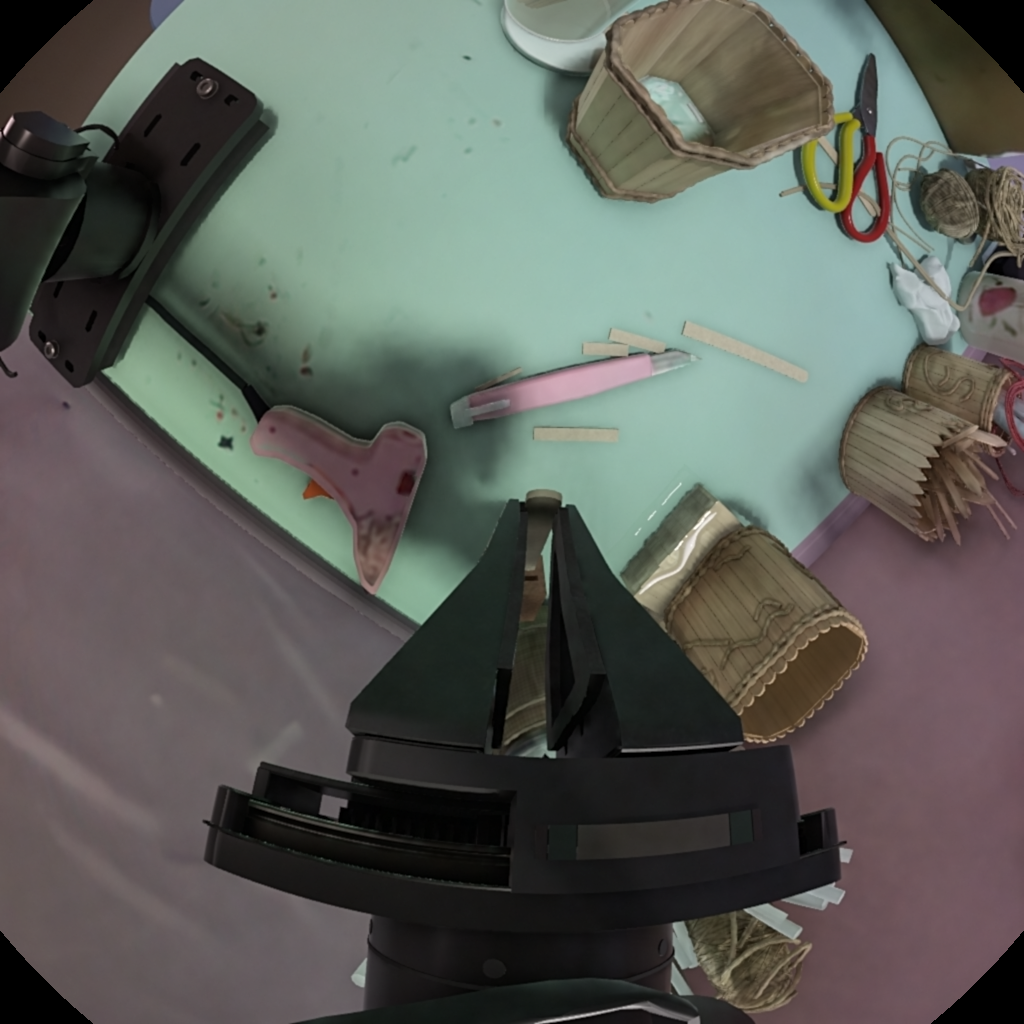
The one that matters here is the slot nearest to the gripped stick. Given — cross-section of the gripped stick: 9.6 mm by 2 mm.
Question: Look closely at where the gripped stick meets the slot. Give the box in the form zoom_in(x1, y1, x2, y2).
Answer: zoom_in(470, 520, 570, 620)
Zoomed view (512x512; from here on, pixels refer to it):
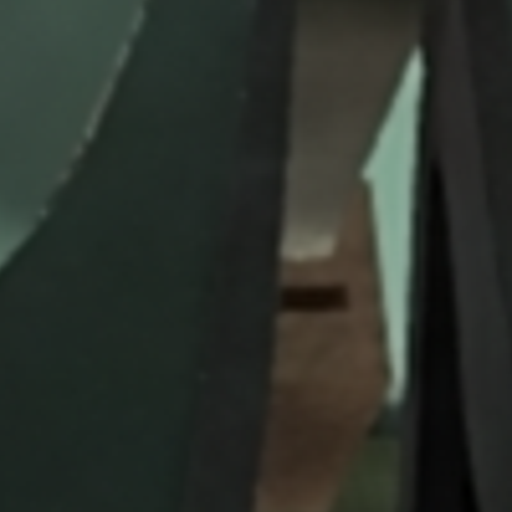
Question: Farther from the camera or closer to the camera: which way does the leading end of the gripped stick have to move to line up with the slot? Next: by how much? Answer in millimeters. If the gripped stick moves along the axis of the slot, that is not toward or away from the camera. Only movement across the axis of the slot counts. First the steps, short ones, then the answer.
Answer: Leading end at (278, 247), slot at (299, 298)
Gap along the axis ≈ 22.1 mm
Pushed straight in, it lands at (248, 334)
Its miss has a component of 50.3 px closer to the camera
Scale that way ≈ 8.71 px/mm
Offset = 50.3 / 8.71 = 5.8 mm
Answer: Farther, 5.8 mm
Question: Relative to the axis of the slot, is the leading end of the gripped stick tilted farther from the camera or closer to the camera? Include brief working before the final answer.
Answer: If it were straight, the gripped stick would be seen about 26° from end-on
It's seen about 10° from end-on
Its rear end leans 26 - 10 = 16° closer to the camera, so its leading end points farther from the camera
Answer: Farther
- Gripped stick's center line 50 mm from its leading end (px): (310, 135)
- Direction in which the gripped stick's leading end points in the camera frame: [-0.02, 0.29, 0.96]
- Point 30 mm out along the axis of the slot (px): (345, 174)
